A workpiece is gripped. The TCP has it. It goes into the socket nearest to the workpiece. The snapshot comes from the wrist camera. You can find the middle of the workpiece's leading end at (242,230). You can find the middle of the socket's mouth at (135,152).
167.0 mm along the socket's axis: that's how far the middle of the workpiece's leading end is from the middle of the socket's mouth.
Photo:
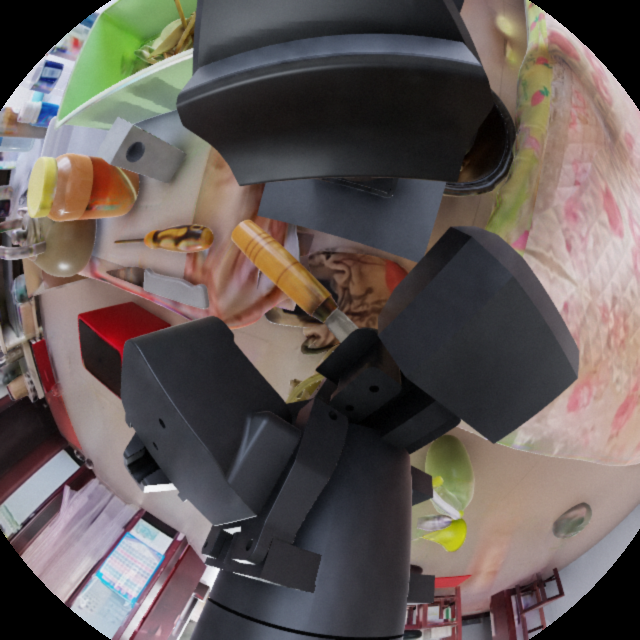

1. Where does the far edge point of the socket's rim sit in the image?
(142,156)
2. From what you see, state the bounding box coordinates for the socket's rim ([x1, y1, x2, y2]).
[126, 141, 145, 162]
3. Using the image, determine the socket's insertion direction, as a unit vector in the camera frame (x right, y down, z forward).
[-0.79, -0.62, -0.03]
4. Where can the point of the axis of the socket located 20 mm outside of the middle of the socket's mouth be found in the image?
(144,158)
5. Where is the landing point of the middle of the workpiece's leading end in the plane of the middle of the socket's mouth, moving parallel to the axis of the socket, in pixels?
(132,152)
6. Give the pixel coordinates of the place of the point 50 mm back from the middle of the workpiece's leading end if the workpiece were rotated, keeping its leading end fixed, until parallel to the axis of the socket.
(292,269)
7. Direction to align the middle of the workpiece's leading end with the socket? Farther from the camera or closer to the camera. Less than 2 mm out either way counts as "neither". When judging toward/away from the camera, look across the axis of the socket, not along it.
farther
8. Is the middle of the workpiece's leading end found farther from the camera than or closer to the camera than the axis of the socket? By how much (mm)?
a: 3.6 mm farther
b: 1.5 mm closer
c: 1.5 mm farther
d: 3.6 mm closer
d
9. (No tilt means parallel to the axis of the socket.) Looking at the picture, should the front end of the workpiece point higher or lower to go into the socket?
lower
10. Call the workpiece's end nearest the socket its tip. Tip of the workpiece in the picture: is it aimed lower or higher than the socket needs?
higher
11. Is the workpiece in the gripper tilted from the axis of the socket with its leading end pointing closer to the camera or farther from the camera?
farther
